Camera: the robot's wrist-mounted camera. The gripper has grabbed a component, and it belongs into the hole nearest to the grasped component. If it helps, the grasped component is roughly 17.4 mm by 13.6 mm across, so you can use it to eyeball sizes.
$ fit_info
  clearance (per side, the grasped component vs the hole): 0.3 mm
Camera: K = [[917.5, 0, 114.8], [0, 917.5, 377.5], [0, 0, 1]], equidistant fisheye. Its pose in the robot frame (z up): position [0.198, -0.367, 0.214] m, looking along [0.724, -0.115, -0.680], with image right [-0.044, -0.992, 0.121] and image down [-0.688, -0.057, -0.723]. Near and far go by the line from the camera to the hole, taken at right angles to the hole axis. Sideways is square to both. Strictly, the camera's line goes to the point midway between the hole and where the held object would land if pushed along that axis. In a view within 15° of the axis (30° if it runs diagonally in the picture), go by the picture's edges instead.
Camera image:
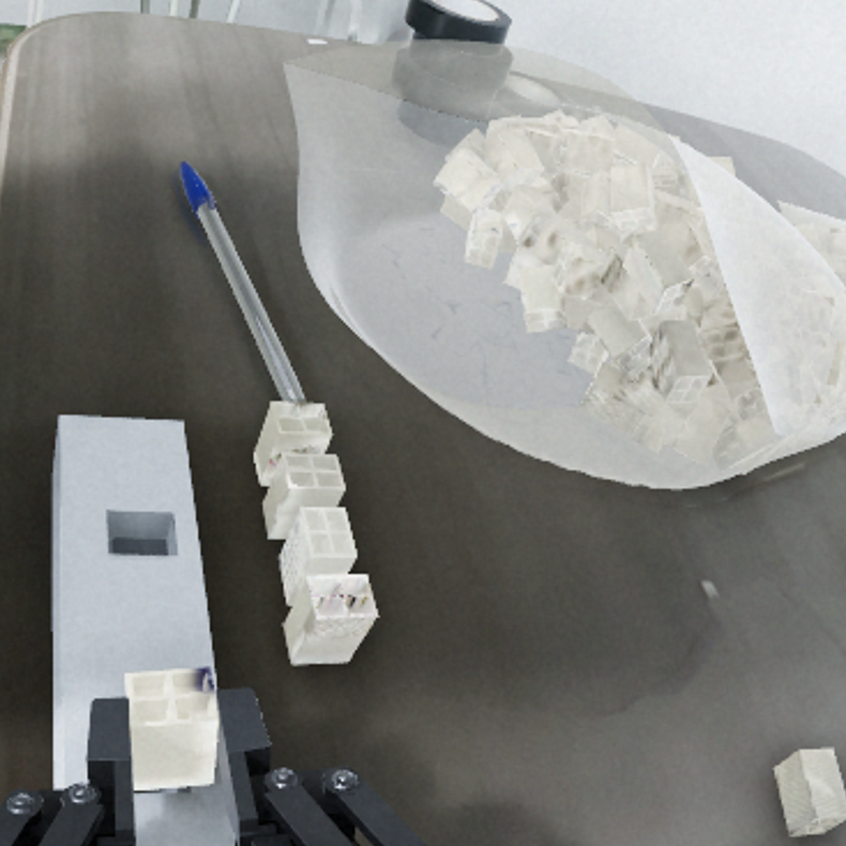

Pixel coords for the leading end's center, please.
[169, 761]
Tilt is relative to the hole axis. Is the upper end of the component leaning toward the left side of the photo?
Yes
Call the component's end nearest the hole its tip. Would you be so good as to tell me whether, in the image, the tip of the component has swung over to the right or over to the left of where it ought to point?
It has swung 11° over to the right.
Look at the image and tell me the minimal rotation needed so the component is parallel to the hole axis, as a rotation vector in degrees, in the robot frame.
[8, -10, 0]
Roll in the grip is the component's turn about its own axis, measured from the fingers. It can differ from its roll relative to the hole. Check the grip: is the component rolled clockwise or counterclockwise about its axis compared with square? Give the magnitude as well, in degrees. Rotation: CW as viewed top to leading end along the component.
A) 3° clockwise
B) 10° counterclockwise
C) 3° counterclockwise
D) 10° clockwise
C
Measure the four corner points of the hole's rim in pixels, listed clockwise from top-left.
[117, 735], [197, 734], [203, 792], [120, 793]
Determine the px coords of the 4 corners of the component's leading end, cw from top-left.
[126, 739], [204, 732], [213, 783], [131, 790]
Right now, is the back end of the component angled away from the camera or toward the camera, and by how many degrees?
Away from the camera, 6 degrees
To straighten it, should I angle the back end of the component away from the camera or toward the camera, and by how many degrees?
Toward the camera, 6 degrees
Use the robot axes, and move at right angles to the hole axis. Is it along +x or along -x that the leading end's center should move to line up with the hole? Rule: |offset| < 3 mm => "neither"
neither
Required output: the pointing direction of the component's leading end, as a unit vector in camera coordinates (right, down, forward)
[0.02, 0.84, 0.55]
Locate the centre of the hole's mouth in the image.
[159, 764]
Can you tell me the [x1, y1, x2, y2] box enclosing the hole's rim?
[117, 734, 203, 793]
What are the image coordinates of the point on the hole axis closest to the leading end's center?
[161, 759]
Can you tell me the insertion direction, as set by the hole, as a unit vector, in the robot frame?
[0.00, 0.00, -1.00]
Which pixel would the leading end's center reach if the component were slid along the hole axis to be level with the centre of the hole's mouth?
[167, 765]
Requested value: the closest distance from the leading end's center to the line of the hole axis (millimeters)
1.7
